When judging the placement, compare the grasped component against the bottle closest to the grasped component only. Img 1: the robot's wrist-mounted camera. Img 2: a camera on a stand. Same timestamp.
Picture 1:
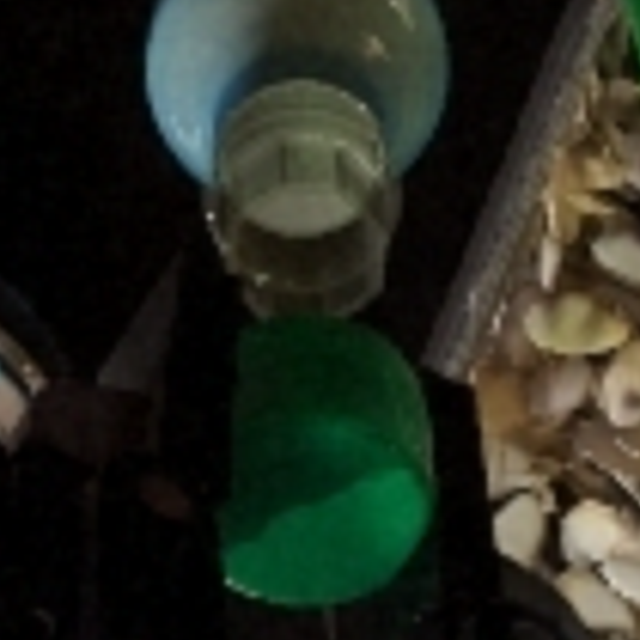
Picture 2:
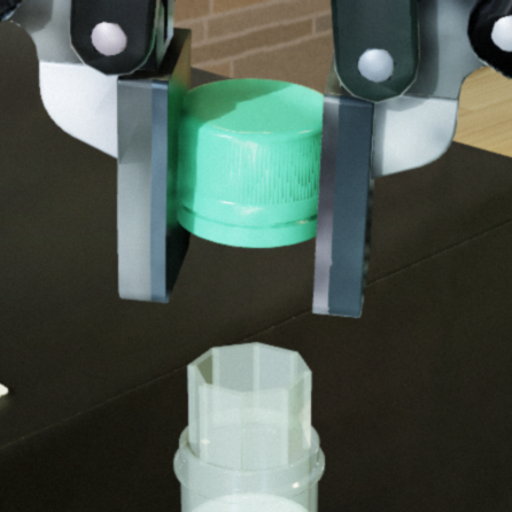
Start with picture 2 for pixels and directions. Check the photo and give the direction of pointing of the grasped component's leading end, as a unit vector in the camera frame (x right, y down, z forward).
[-0.07, 0.87, 0.48]
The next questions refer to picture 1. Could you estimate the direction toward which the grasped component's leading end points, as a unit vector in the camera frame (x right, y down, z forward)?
[-0.11, -0.33, 0.94]
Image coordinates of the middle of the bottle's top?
[305, 257]
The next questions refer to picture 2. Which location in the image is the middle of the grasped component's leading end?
[254, 213]
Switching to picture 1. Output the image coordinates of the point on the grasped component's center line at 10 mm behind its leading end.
[306, 466]
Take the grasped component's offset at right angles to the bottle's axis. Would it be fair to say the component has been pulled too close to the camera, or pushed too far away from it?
pushed
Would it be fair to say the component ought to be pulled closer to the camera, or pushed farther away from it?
pulled
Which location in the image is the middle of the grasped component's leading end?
[304, 410]
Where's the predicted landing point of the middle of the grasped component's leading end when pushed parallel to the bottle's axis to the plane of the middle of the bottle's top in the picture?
[299, 287]
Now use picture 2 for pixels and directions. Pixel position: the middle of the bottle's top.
[249, 368]
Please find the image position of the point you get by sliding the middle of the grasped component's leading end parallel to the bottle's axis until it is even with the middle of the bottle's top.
[254, 379]
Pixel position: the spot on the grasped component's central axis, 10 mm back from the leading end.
[255, 155]
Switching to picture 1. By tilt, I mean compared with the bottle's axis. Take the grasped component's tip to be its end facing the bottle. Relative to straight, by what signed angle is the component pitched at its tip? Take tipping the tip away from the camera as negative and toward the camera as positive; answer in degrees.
+5°
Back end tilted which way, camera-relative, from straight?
Away from the camera.
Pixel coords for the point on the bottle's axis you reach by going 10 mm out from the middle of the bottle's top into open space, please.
[307, 294]
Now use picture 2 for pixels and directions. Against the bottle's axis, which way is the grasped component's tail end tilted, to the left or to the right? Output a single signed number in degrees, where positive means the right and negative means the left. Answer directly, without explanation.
+2
